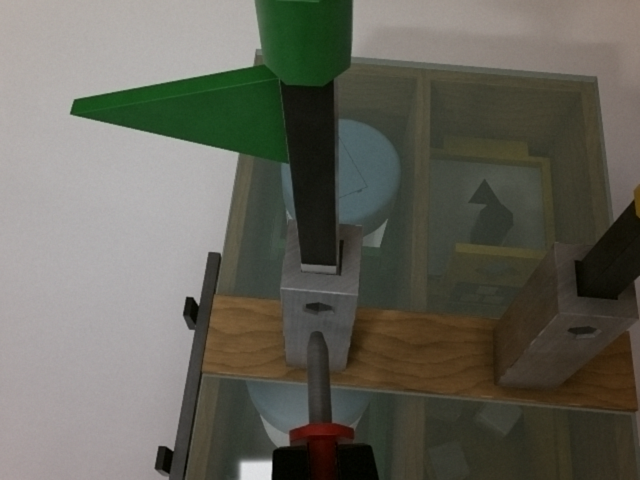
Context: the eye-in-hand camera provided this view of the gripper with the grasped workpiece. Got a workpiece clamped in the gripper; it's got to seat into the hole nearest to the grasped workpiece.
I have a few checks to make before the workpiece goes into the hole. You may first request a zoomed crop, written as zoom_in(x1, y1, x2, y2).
zoom_in(210, 270, 390, 450)
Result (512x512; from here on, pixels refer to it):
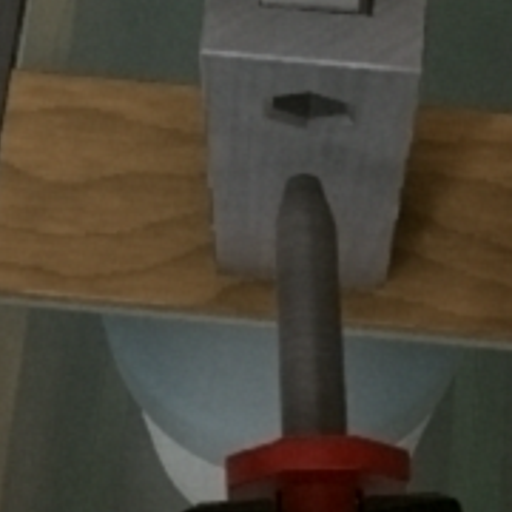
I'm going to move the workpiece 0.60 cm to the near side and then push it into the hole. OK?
No. Tilt the workpiece's tail end 7° left and 4° to the far side, pivoting on its leading end. Then make that move, and guide it straight in.
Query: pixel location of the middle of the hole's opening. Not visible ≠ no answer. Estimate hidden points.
(308, 110)
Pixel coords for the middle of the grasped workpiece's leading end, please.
(302, 179)
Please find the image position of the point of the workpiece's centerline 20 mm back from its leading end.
(312, 384)
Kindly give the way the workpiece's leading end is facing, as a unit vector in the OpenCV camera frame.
[-0.05, -0.86, 0.51]
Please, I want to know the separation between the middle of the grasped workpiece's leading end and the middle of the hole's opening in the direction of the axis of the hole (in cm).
0.47 cm
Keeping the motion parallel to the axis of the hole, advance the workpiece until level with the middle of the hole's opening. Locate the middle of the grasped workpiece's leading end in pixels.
(306, 133)
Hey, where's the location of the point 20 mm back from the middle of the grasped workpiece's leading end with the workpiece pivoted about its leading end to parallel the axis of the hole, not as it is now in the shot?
(283, 388)
